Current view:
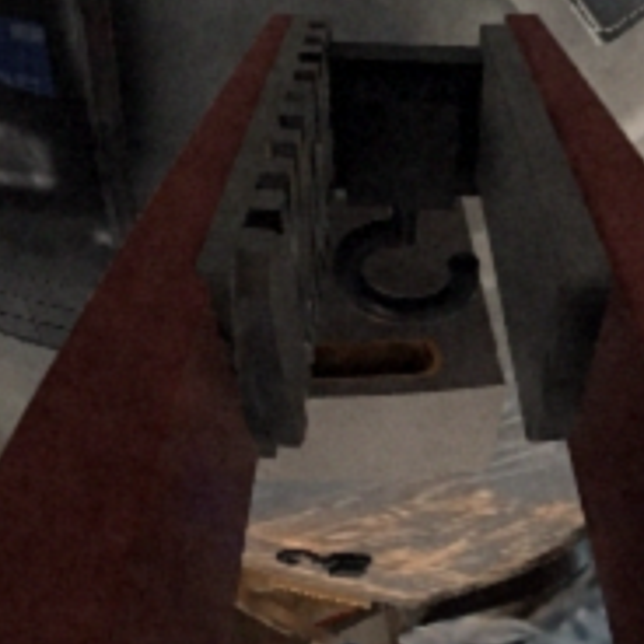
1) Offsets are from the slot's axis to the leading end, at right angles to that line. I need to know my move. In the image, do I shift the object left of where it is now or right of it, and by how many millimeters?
Left of it, 6 mm
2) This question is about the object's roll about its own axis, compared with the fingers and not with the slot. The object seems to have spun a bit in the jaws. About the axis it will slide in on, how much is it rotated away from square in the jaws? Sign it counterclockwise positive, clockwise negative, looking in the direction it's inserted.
-6°
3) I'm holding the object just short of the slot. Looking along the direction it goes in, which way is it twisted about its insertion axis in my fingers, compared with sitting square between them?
Clockwise
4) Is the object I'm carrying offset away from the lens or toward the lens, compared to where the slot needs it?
It's offset toward the lens.
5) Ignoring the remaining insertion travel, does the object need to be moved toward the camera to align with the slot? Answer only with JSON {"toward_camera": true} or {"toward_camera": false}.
{"toward_camera": false}
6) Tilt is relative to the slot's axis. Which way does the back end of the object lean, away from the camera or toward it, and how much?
Away from the camera, 2 degrees.
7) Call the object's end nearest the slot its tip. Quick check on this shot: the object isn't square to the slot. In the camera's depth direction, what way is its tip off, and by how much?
Toward the camera, 2°
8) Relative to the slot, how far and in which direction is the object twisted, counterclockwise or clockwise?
It's twisted 9° clockwise.
